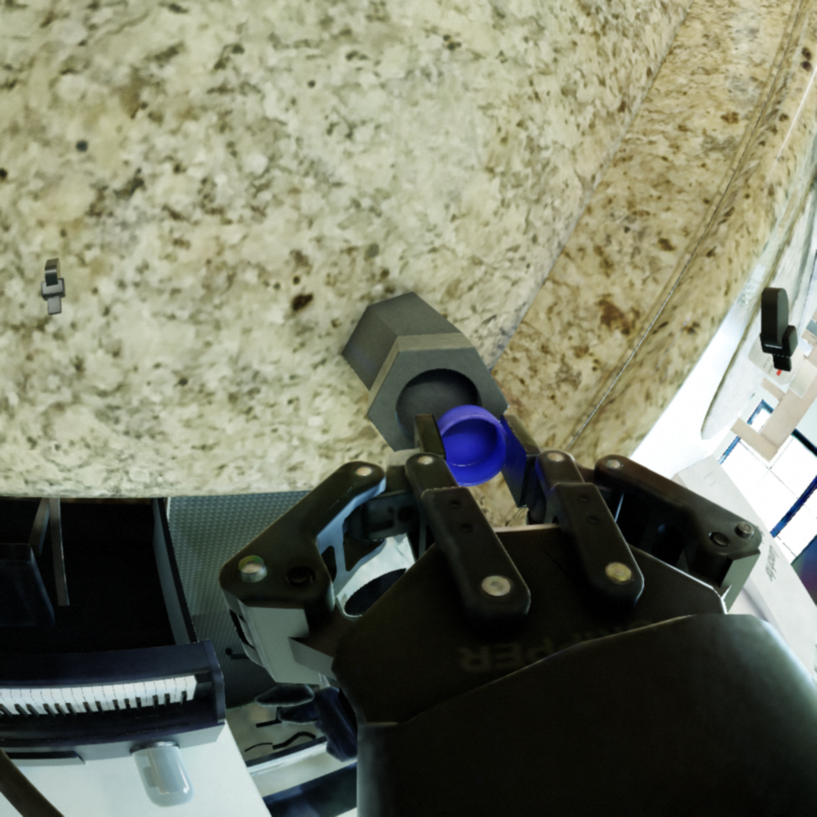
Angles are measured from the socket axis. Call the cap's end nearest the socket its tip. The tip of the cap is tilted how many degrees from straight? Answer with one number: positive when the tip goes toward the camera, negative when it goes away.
-3°
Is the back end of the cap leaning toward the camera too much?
Yes
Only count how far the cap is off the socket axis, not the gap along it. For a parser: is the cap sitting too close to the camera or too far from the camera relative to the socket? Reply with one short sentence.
It is too far from the camera.
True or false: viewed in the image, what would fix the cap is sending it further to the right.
False
